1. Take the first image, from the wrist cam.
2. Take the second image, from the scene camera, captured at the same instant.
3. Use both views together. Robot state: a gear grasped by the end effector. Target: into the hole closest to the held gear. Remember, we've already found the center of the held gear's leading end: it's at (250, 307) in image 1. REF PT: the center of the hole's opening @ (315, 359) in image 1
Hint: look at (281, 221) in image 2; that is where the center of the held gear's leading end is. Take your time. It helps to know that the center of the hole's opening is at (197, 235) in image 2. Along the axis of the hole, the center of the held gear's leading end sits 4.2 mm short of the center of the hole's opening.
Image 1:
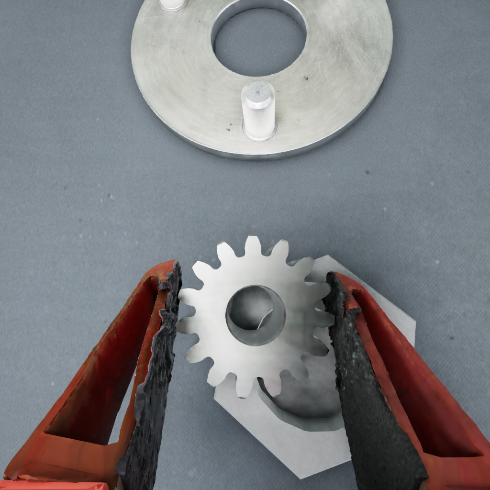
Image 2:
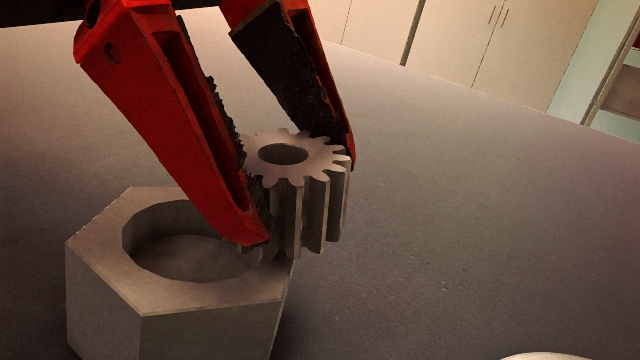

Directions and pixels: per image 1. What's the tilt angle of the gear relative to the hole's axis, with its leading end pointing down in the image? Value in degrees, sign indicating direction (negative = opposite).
-7
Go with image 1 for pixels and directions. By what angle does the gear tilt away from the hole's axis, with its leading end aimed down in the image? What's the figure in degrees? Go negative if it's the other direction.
-7
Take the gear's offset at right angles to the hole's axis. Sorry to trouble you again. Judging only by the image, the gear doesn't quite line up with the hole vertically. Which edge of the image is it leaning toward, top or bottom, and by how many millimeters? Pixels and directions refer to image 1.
Top, 17.1 mm
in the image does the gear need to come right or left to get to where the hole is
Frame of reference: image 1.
right
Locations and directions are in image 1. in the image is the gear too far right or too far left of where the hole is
too far left
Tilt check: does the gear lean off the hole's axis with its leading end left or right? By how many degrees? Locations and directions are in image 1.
7° left
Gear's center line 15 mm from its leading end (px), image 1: (253, 311)
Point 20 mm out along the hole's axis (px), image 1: (324, 368)
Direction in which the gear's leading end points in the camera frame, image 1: [-0.04, 0.10, 0.99]
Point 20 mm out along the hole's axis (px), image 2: (204, 179)
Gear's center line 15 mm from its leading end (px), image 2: (282, 182)
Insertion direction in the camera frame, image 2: [-0.23, 0.87, 0.43]
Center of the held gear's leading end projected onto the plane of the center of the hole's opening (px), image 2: (278, 231)
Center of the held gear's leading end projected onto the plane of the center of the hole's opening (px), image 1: (250, 307)
